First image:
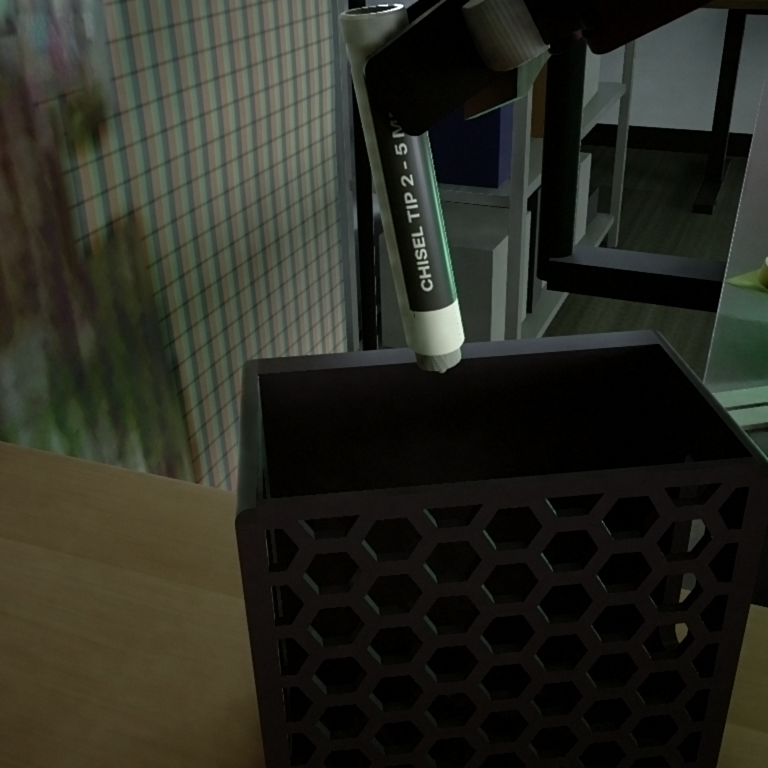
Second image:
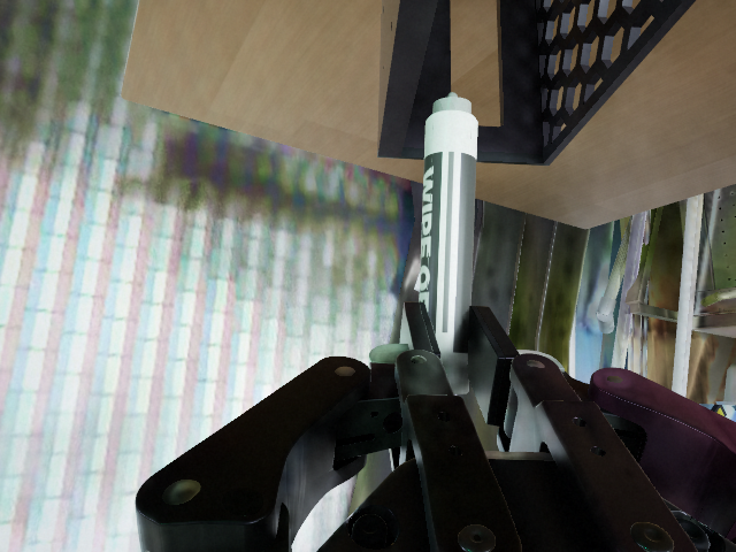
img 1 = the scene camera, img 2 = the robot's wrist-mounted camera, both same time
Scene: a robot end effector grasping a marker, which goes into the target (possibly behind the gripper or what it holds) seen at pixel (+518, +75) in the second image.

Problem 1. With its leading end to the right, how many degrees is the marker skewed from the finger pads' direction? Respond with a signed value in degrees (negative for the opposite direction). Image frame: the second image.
0
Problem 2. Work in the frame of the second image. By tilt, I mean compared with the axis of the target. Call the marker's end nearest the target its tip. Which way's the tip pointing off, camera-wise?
Toward the camera.
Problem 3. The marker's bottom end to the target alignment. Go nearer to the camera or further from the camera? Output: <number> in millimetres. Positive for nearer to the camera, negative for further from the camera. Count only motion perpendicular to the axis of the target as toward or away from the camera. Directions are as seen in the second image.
+2
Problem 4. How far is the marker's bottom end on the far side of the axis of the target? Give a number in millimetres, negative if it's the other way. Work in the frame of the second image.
+2
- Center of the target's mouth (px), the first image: (483, 411)
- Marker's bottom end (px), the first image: (441, 372)
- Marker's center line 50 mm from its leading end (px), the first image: (412, 211)
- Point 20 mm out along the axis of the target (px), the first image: (485, 347)
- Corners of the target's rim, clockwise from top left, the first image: (257, 373), (659, 343), (754, 457), (255, 500)
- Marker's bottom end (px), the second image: (452, 92)
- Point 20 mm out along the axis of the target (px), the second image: (521, 129)
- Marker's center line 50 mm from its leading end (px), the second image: (447, 236)
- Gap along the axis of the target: 2 mm
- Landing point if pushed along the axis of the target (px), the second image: (452, 86)
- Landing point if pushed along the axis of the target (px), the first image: (441, 379)
